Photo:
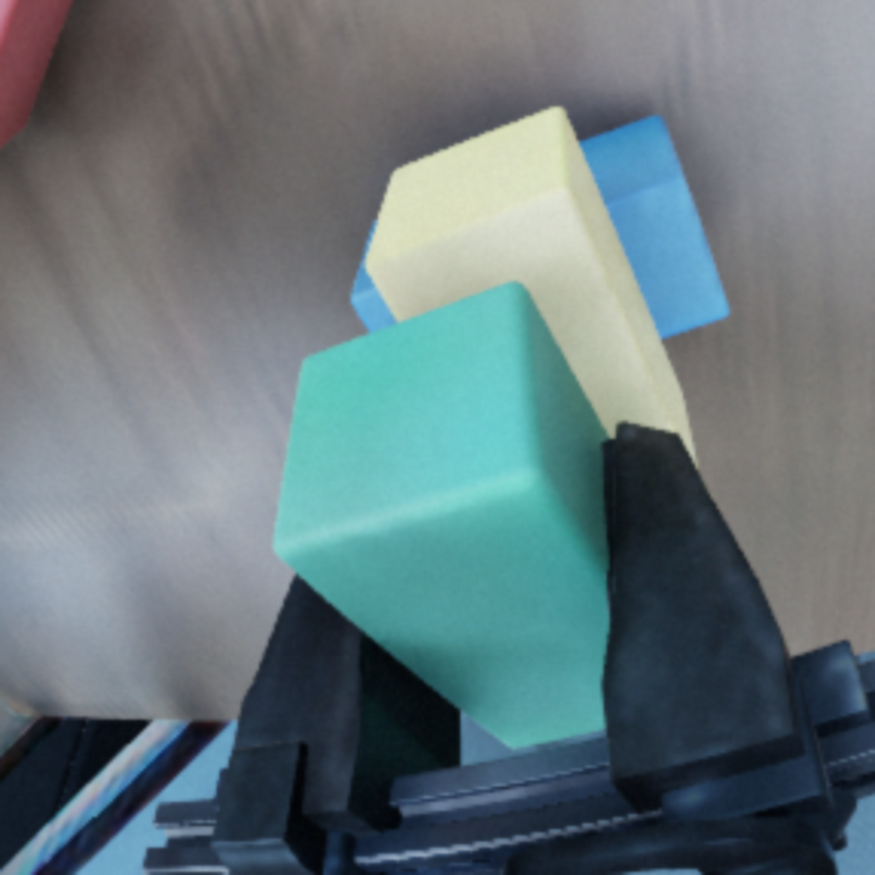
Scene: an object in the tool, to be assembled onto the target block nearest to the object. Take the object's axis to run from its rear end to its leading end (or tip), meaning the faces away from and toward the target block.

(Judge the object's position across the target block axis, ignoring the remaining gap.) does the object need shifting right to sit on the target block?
yes
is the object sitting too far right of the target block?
no
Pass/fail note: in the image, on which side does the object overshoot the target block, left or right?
Left
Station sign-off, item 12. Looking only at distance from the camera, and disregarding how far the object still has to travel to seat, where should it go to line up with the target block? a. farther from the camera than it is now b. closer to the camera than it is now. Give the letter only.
b
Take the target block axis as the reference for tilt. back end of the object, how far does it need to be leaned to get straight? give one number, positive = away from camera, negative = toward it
-6°
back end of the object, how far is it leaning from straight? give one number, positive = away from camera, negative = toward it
+6°
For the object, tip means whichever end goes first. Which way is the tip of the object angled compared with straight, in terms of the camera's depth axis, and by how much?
Toward the camera, 6°
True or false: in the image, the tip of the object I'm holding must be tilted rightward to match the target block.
True
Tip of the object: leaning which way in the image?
Left
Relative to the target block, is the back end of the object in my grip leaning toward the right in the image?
Yes
